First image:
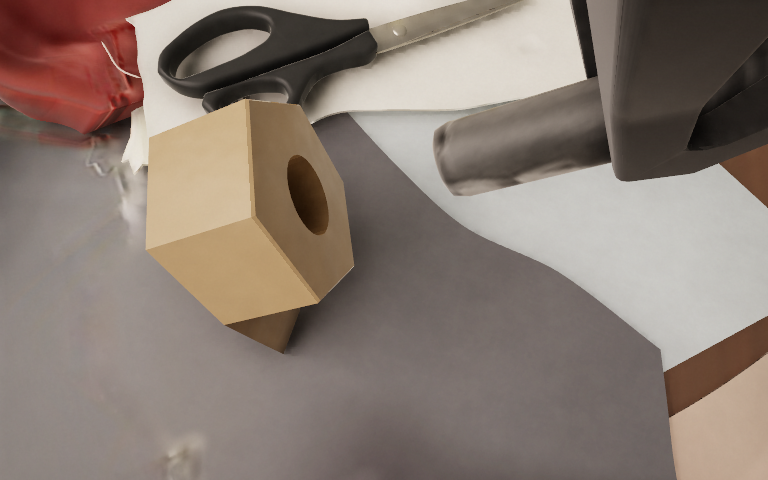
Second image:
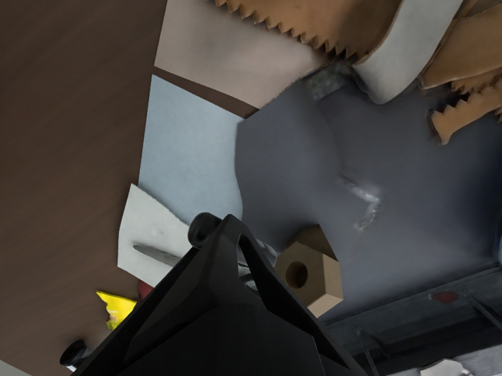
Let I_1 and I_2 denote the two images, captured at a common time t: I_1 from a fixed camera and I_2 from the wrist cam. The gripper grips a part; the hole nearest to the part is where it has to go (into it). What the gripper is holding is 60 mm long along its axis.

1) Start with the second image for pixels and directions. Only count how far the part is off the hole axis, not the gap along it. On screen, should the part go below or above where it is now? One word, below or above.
below

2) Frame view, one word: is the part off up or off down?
up

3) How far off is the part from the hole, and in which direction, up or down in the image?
2.2 mm up

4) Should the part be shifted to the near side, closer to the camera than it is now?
Yes

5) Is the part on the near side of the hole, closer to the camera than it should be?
No

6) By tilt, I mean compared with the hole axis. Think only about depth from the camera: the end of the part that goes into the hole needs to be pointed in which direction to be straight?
Toward the camera

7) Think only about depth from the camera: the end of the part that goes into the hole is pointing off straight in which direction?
Away from the camera
